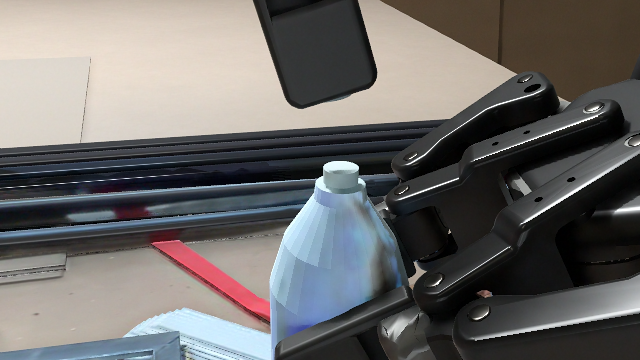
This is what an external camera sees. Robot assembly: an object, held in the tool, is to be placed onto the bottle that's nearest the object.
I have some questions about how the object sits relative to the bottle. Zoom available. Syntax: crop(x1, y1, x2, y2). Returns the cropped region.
crop(250, 50, 380, 180)
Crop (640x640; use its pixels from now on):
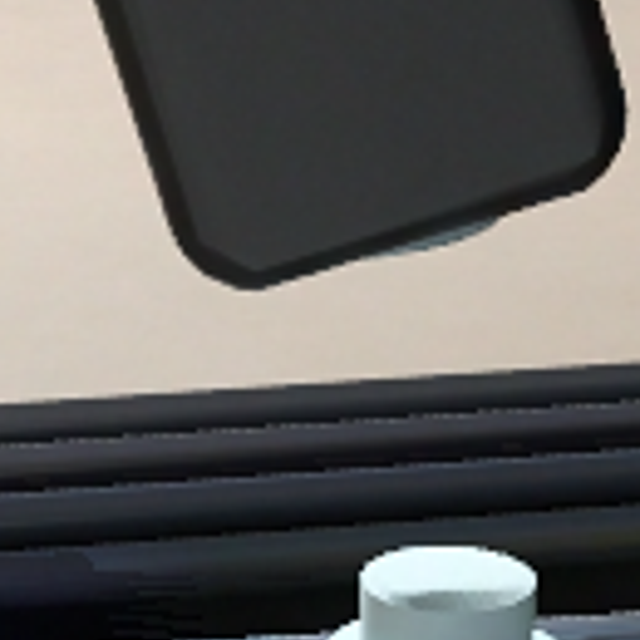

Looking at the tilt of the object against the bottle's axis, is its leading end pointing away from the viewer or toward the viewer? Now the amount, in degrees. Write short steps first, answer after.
If it were straight, the object would be seen about 73° from end-on
It's seen about 75° from end-on
Its top leans 75 - 73 = 2° away from the viewer, so its leading end points toward the viewer
So: Toward, 2°

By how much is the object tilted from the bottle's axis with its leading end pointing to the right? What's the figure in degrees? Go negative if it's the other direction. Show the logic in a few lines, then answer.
Leading end at (371, 223)
10 mm back along its center line: (348, 23)
If it were straight, that would be at (376, 22)
The difference has a component of 28.0 px to the left
At about 20.8 px/mm, that's 28.0 / 20.8 = 1.3 mm
Its top leans asin(1.3 / 10) = 7° that way, so its leading end points to the right
So: +7

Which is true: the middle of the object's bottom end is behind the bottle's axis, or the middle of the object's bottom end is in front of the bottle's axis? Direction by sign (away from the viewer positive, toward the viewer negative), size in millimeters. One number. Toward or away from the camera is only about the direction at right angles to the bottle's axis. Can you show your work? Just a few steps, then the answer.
Leading end at (371, 223), bottle at (448, 578)
Gap along the axis ≈ 18.5 mm
Pushed straight on, it lands at (363, 571)
Its miss has a component of 4.5 px away from the viewer
Scale that way ≈ 7.41 px/mm
Offset = 4.5 / 7.41 = 0.6 mm
So: +0.6

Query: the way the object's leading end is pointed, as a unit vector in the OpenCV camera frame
[0.11, 0.92, 0.37]

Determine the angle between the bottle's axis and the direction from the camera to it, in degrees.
68°

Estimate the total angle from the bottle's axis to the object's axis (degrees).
8°
